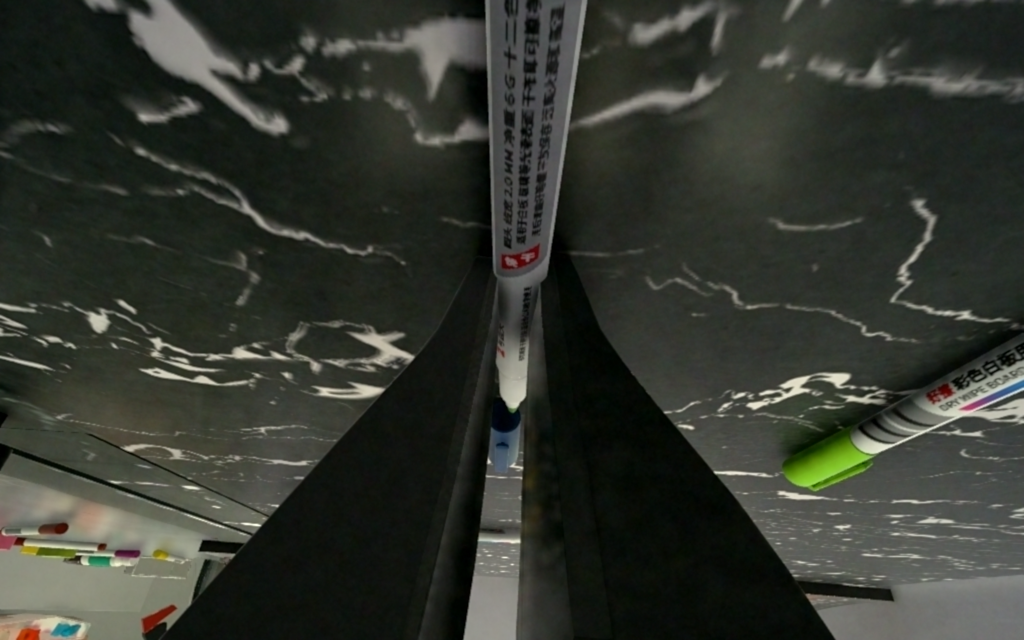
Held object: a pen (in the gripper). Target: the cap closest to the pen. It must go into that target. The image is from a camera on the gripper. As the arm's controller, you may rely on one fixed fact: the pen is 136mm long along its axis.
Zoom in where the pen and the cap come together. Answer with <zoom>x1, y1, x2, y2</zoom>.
<zoom>460, 340, 560, 440</zoom>
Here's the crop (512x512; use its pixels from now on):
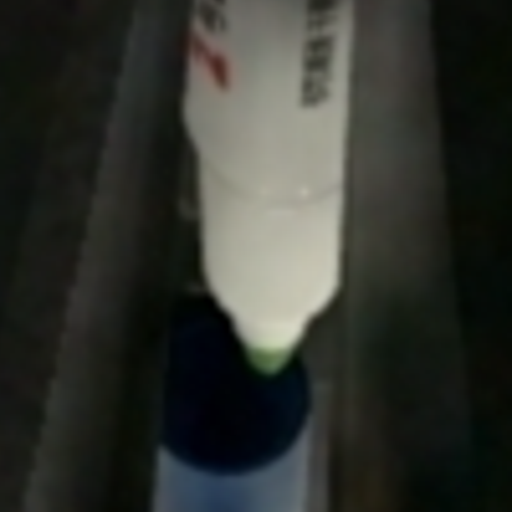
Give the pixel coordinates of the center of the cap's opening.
[227, 394]
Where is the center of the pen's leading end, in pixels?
[267, 362]
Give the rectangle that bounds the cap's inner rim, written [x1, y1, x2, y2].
[155, 326, 299, 464]
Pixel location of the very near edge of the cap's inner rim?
[222, 465]
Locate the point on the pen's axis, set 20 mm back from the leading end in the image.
[274, 239]
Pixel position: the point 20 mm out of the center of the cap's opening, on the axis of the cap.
[232, 267]
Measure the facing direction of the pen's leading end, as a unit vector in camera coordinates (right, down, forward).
[-0.02, 0.51, 0.86]
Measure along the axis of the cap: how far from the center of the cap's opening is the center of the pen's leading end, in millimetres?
1.3 mm
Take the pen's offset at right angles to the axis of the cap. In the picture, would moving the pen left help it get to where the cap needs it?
Yes
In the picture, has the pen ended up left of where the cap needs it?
No
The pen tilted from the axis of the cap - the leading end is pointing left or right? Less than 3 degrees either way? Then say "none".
none
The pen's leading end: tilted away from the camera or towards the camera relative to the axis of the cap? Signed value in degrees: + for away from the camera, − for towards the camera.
1
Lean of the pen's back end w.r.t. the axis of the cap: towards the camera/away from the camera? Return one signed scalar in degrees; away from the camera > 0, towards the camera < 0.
-1
